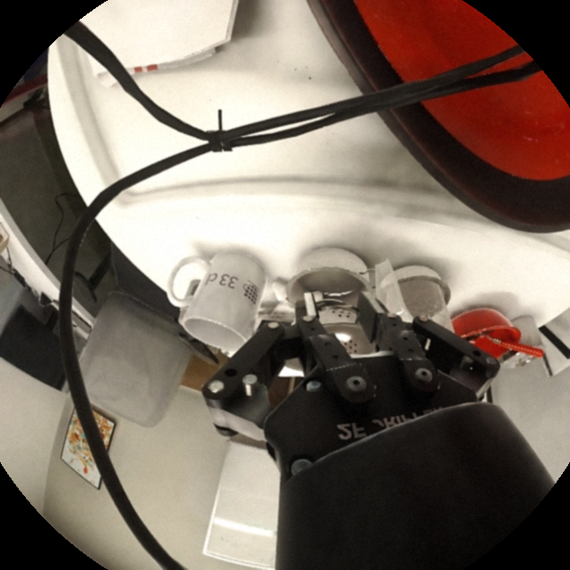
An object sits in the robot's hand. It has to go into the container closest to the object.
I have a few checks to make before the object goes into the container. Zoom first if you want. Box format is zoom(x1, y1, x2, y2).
zoom(260, 190, 440, 370)
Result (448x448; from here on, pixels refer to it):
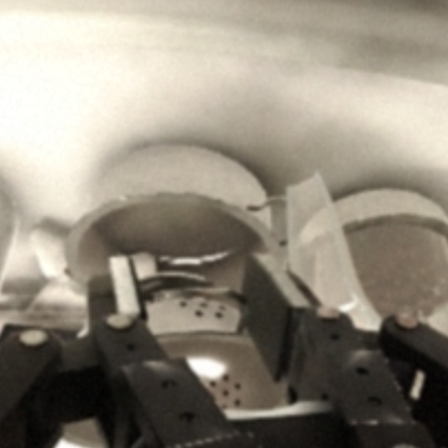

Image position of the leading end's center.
x=159, y=316

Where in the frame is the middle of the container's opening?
x=173, y=268

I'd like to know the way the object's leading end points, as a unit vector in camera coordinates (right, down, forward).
[0.00, -0.74, 0.67]

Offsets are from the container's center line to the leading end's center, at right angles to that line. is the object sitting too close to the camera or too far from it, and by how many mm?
too close to the camera, 12 mm

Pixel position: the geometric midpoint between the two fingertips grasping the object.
x=186, y=285

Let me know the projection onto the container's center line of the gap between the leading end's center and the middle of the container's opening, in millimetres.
33 mm

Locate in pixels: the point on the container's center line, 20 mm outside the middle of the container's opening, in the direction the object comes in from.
x=169, y=306

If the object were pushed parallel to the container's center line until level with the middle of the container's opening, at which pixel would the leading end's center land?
x=166, y=251

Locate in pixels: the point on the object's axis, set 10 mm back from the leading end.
x=162, y=337

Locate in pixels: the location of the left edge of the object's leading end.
x=90, y=319

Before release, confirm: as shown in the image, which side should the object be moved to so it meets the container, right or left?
Right

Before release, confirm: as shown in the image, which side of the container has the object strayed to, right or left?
Left

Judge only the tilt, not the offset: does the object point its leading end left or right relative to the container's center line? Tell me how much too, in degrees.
Left, 11°

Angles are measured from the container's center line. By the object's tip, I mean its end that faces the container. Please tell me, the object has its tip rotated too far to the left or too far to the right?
Too far to the left.

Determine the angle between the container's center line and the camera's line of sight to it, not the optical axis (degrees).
54°
